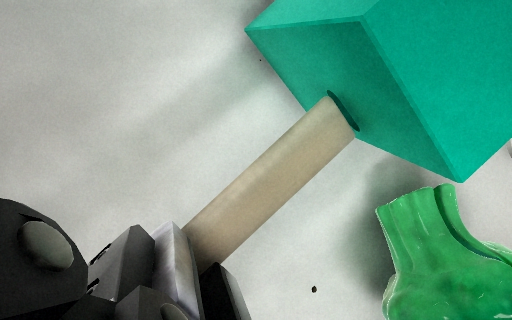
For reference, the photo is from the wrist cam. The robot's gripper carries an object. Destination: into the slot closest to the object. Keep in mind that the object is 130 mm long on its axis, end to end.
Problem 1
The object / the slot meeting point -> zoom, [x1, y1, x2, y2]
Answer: [200, 50, 410, 260]
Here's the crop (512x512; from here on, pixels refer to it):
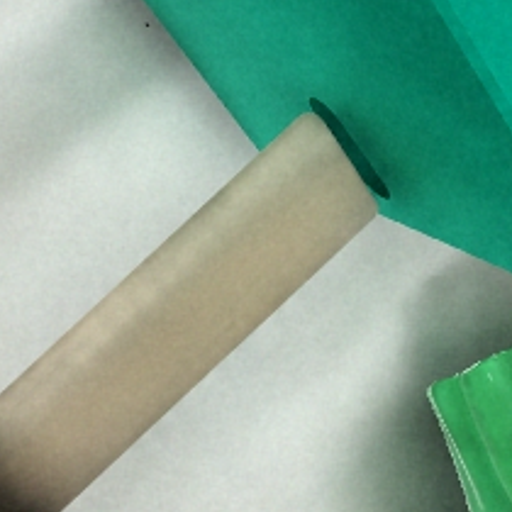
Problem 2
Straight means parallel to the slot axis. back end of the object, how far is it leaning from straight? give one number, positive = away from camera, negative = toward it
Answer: -5.8°
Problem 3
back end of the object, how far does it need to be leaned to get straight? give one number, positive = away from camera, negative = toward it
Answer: +5.8°
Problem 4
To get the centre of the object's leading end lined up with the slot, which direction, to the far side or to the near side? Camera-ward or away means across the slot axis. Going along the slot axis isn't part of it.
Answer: far side
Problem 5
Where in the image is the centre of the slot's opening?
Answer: (349, 149)
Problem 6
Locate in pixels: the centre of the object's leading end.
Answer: (346, 160)
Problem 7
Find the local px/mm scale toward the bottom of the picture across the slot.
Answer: 9.4
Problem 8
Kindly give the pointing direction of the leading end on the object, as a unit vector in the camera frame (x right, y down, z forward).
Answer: [0.73, -0.68, 0.12]
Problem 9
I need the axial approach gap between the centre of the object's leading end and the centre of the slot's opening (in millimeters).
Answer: 2 mm
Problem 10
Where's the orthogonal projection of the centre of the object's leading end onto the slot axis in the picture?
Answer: (335, 162)
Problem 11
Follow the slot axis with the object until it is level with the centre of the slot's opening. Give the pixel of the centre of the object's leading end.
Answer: (360, 146)
